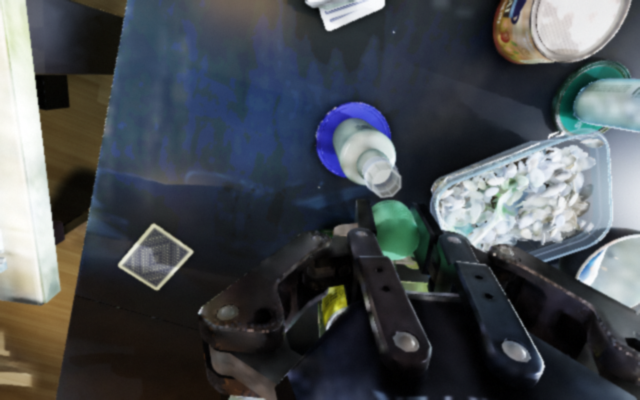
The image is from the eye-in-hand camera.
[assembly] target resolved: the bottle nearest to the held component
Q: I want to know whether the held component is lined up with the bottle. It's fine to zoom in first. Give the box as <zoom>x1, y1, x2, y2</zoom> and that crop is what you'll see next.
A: <zoom>320, 140, 430, 250</zoom>
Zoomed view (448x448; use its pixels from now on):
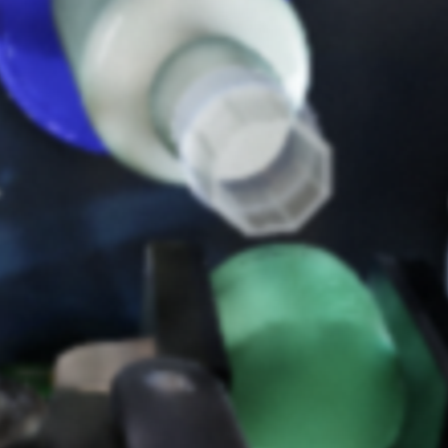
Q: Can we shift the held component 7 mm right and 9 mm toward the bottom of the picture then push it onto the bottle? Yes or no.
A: No. That move goes the wrong way. Swing the held component's tail end 6° right and 2° toward the top of the picture, pivoting on its leading end. Move the held component 7 mm right and 9 mm toward the top of the picture. Then push it straight on.
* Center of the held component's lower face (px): (278, 326)
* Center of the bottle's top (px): (271, 177)
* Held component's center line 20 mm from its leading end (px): (302, 404)
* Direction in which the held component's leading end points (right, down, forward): [0.06, -0.41, 0.91]
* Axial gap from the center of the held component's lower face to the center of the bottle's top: 36 mm
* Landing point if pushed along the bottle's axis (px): (223, 230)
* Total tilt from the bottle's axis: 6°
